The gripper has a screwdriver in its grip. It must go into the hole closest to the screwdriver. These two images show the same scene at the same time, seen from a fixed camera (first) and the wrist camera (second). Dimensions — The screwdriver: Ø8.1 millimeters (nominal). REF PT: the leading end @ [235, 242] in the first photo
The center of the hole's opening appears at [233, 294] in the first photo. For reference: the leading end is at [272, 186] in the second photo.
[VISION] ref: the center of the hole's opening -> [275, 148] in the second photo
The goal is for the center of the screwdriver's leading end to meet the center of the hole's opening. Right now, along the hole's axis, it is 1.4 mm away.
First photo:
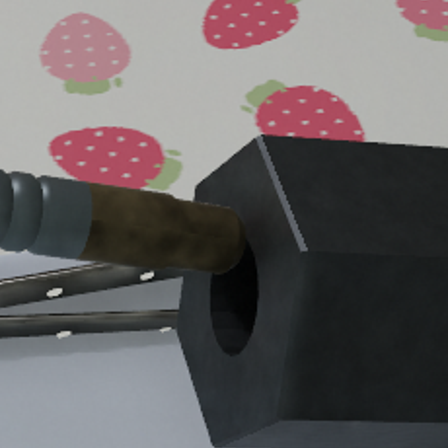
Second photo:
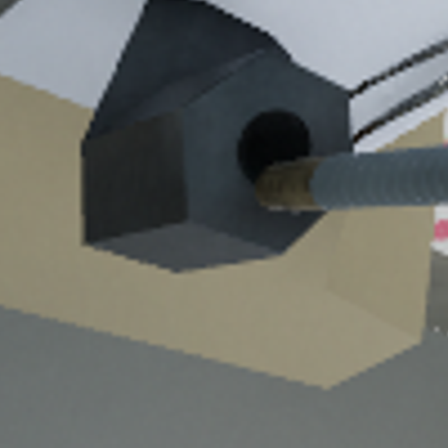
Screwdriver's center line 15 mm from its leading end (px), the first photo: [104, 223]
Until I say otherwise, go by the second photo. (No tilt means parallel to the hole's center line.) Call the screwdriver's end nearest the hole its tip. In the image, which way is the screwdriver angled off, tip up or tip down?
Tip up
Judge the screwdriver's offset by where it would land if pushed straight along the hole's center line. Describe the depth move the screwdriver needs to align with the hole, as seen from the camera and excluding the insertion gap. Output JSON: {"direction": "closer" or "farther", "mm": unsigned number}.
{"direction": "farther", "mm": 2}
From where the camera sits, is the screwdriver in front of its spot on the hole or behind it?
in front
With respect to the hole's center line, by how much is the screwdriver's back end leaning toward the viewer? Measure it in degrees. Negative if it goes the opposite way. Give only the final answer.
1
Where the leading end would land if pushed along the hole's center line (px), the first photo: [247, 242]
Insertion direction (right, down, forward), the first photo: [0.96, 0.06, 0.29]
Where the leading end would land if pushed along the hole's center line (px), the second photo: [267, 187]
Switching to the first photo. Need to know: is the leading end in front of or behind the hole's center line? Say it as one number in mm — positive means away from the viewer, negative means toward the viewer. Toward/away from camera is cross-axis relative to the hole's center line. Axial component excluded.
-3
